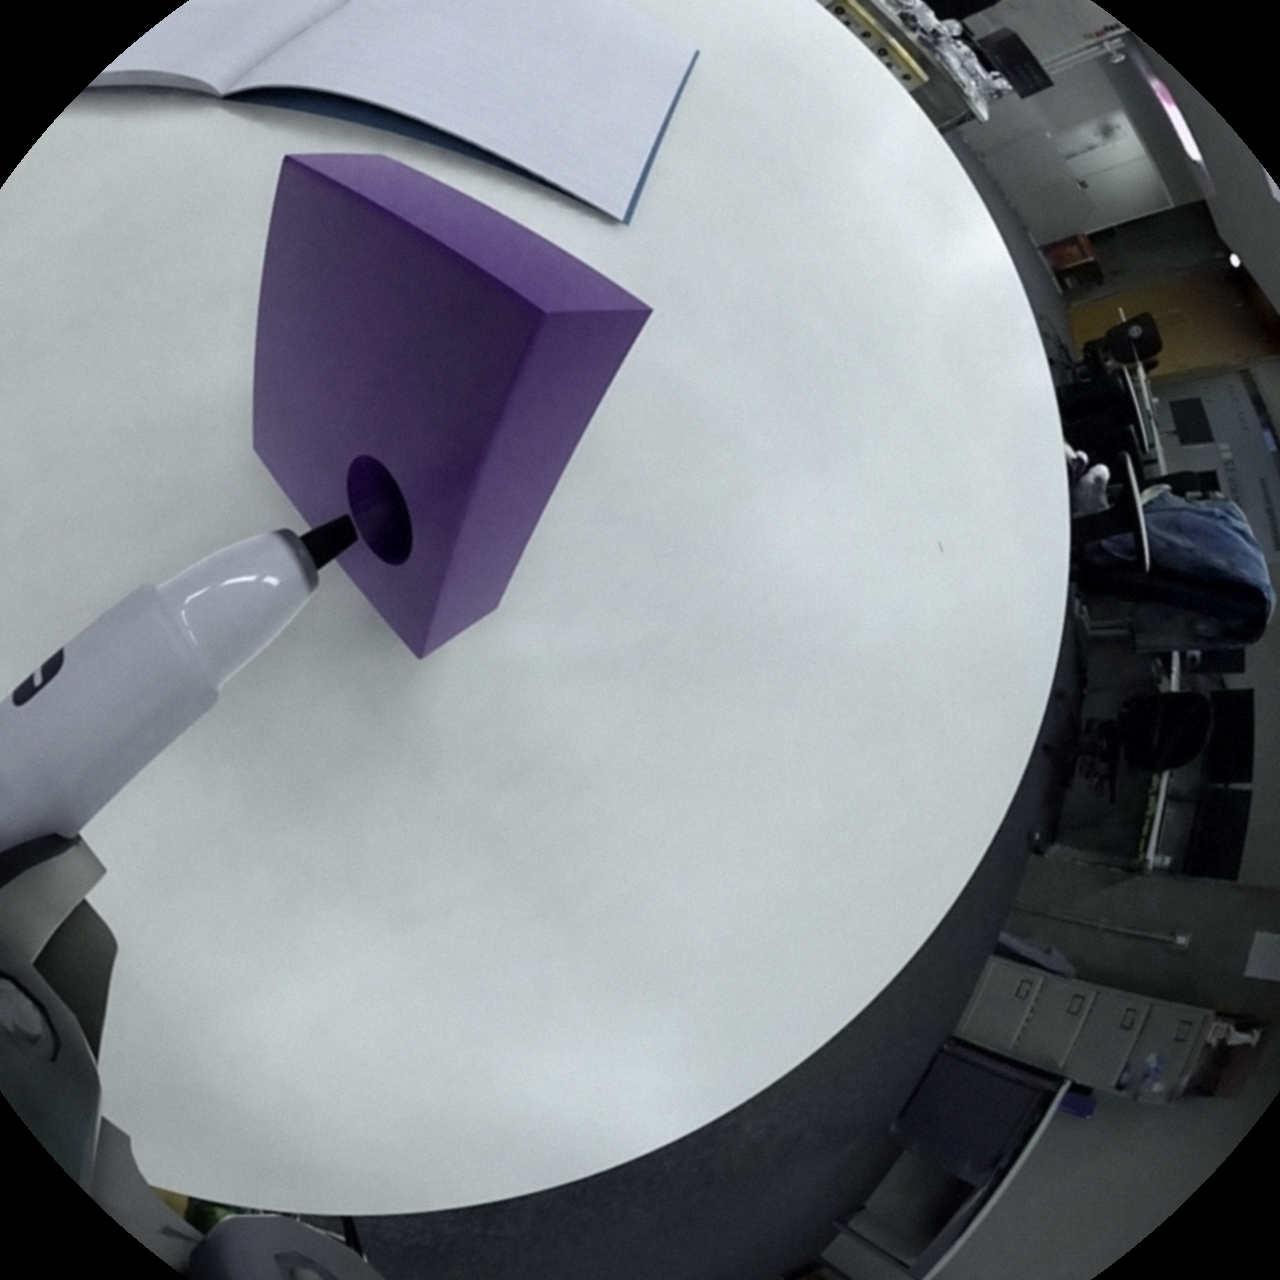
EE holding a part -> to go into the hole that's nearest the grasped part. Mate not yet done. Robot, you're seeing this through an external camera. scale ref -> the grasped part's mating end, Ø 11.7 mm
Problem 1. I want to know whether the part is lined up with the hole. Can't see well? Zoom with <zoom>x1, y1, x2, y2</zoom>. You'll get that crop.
<zoom>0, 230, 530, 760</zoom>
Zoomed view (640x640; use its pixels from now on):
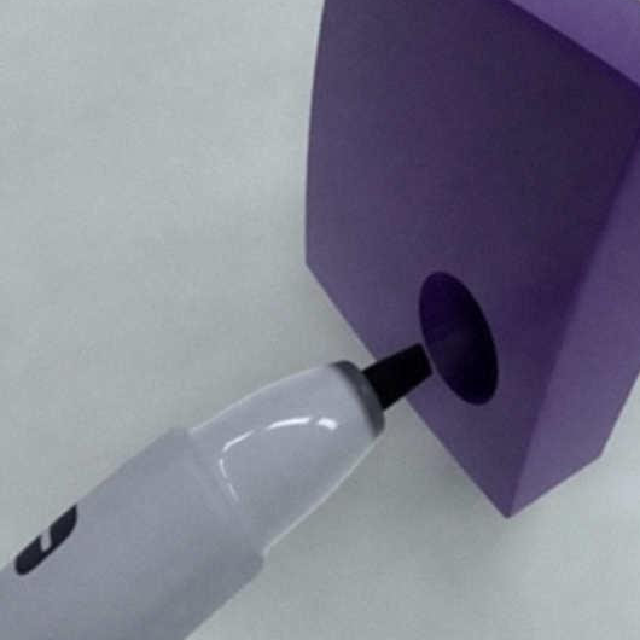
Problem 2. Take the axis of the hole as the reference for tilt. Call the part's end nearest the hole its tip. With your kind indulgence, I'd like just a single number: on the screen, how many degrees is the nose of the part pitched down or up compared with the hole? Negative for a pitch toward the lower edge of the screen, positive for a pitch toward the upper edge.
+5°
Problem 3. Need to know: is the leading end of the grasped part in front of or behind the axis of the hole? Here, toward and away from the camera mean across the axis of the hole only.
in front
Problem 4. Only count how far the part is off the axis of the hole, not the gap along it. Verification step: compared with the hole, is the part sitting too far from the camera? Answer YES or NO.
NO
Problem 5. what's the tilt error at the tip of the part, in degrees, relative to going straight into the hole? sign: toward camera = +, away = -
+3°
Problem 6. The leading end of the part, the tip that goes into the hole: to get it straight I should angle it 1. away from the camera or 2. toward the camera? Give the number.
1
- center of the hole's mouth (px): (455, 340)
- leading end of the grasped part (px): (430, 355)
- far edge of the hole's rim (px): (428, 352)
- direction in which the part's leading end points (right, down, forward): [0.55, -0.56, 0.62]
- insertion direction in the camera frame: [0.53, -0.49, 0.69]
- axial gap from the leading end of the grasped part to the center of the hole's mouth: 4.9 mm
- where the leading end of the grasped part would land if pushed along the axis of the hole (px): (466, 338)
